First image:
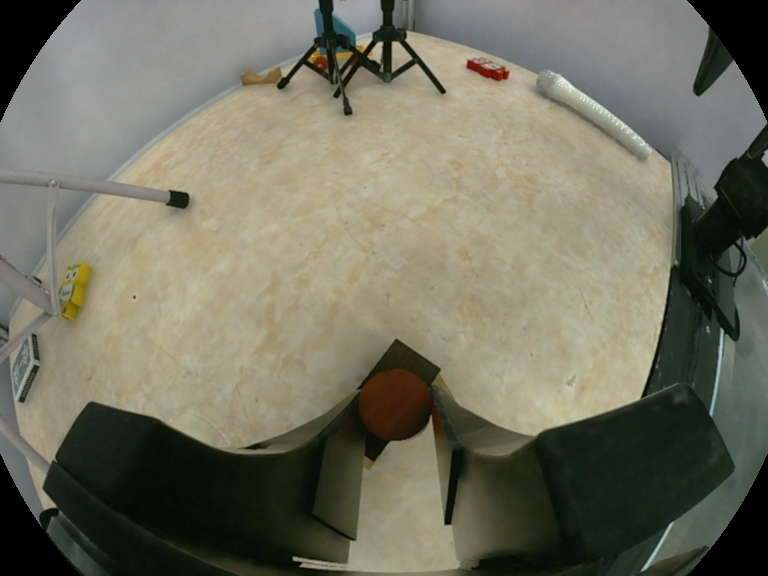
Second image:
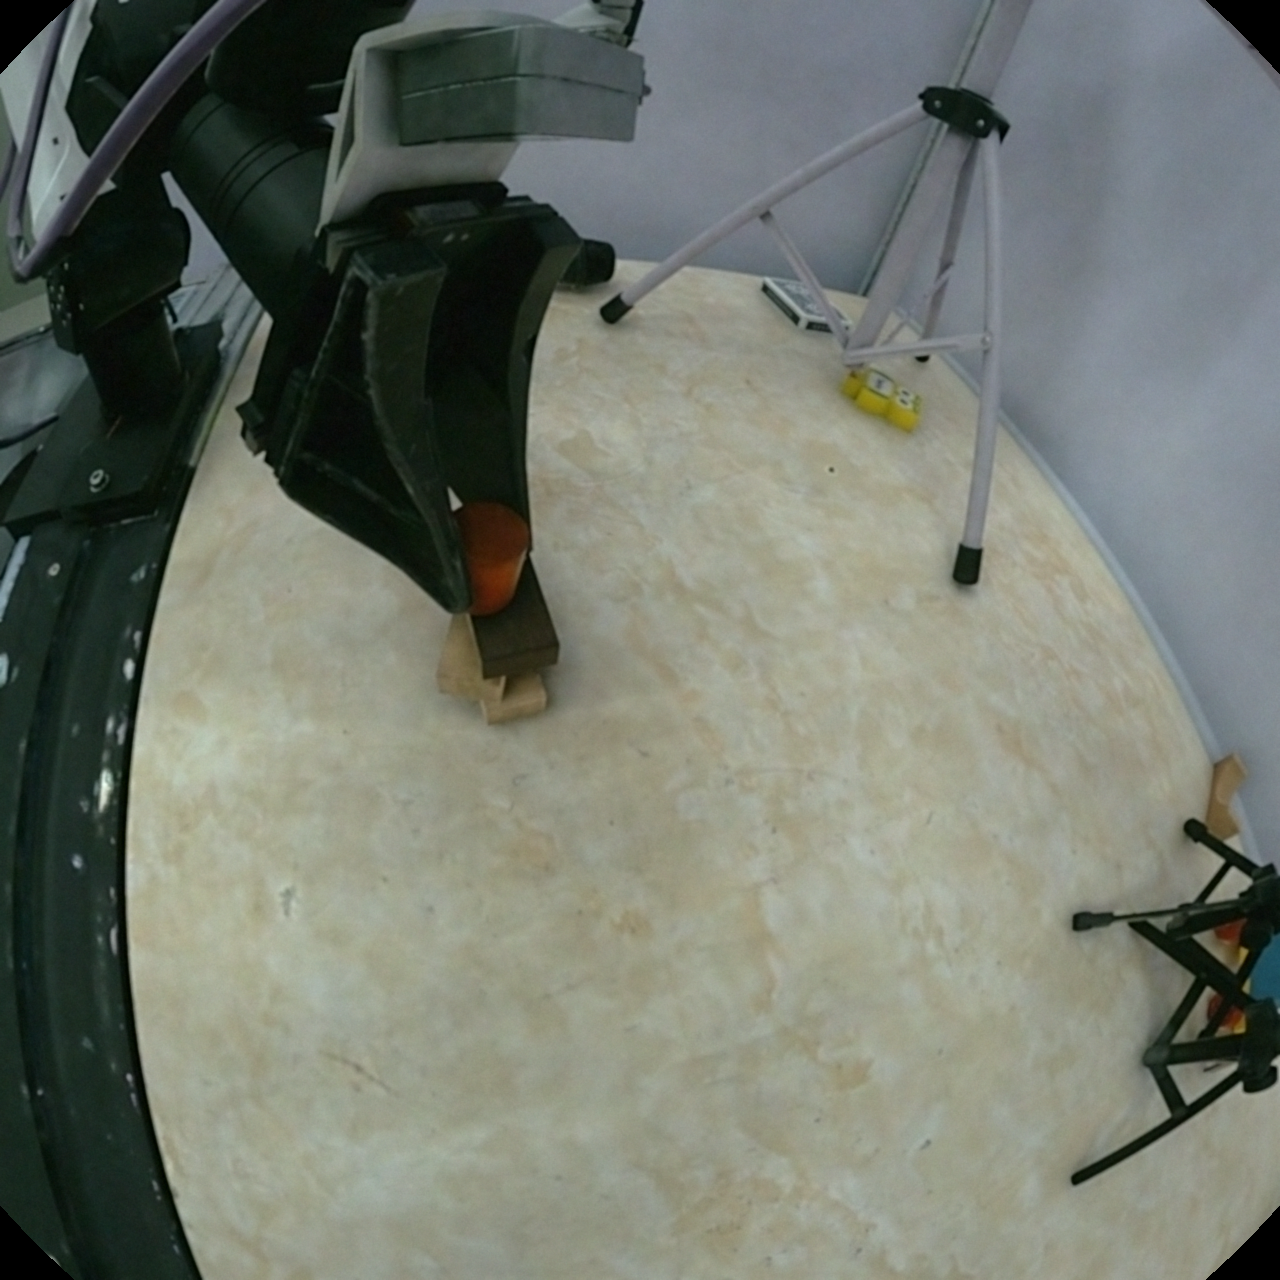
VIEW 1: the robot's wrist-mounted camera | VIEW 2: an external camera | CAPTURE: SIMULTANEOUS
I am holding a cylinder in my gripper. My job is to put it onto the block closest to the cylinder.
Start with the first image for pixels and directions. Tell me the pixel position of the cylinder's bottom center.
[400, 412]

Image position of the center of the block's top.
[385, 399]

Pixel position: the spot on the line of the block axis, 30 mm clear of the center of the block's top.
[385, 395]

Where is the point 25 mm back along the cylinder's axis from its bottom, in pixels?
[395, 406]

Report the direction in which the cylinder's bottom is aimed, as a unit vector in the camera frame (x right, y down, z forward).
[0.13, 0.52, 0.85]

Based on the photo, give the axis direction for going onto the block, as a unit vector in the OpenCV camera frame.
[0.01, 0.43, 0.90]

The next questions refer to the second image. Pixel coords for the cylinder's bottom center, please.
[475, 584]

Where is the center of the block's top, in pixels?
[502, 588]

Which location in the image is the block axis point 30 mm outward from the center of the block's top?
[503, 536]

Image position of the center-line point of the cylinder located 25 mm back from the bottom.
[485, 539]

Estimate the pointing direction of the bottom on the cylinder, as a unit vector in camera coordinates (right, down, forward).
[-0.34, 0.55, 0.76]

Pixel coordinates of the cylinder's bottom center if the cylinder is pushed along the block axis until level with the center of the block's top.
[476, 590]

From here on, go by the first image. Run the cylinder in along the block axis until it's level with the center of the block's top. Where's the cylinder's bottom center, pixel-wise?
[400, 412]

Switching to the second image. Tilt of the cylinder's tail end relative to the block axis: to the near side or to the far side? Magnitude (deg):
far side, 1°

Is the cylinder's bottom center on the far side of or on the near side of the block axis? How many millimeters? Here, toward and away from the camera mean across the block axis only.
near side, 0.7 mm

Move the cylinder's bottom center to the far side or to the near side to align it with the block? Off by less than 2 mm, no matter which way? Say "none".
none

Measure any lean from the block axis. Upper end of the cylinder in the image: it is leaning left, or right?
right

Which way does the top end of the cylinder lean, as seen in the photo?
Right
